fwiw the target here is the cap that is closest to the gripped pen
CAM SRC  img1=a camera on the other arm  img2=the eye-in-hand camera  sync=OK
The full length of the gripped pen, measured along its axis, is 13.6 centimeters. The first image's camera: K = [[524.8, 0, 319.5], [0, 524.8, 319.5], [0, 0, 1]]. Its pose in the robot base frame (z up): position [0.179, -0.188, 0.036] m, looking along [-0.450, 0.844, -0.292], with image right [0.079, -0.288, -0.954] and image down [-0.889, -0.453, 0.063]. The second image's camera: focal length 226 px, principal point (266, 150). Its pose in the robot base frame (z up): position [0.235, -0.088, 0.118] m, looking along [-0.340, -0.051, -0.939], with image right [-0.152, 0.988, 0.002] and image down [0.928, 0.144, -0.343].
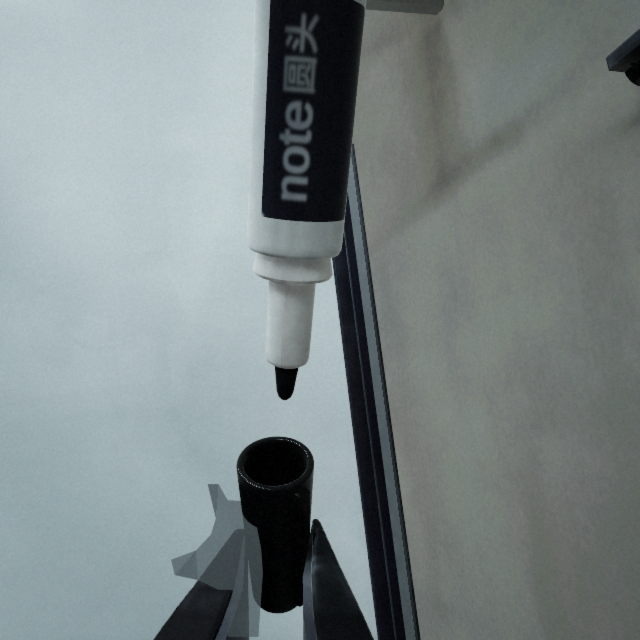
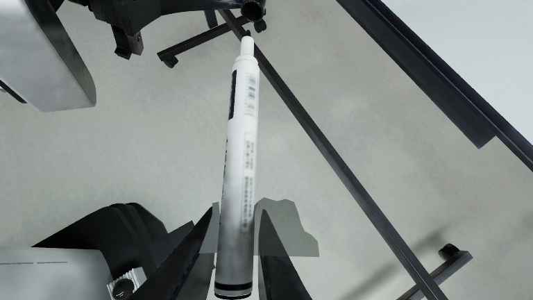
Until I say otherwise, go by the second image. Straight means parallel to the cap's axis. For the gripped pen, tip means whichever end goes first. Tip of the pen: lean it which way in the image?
Right
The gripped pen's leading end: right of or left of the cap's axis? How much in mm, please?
Right, 0.6 mm
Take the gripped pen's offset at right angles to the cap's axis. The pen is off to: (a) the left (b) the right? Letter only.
b
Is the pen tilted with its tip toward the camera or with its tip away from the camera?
It's tilted 3° with its tip toward the camera.
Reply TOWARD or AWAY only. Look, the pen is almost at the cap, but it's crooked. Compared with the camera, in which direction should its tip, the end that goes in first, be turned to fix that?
AWAY
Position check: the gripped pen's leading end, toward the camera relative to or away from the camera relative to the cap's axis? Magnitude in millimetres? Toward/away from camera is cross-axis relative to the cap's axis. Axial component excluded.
Away, 1.8 mm
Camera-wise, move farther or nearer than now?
Nearer
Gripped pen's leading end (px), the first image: (284, 399)
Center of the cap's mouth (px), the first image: (275, 461)
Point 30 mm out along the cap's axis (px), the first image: (272, 317)
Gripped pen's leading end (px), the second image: (248, 30)
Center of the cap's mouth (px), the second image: (252, 11)
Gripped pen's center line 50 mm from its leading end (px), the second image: (243, 105)
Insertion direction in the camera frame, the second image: [0.15, -0.91, 0.39]
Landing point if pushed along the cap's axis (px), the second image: (252, 14)
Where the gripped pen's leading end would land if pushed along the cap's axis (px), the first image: (285, 458)
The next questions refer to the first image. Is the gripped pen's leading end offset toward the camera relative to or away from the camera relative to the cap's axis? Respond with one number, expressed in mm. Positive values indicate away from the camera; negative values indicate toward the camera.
+0.5
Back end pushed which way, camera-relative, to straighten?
Toward the camera.
